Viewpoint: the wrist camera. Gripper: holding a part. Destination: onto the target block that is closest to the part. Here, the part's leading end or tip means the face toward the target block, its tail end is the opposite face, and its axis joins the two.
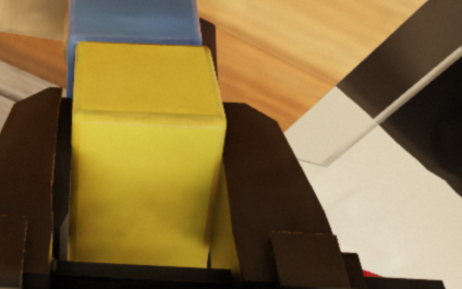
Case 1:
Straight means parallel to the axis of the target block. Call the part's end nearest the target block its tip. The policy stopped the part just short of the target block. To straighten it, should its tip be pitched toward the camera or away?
Its tip should be pitched toward the camera.

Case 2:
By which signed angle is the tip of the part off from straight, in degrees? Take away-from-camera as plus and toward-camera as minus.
+11°

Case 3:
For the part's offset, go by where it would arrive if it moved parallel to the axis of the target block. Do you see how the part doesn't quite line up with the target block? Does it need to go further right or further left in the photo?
It needs to go further left.

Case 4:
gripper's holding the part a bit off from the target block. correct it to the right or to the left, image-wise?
to the left

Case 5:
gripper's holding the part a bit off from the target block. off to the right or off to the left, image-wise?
to the right
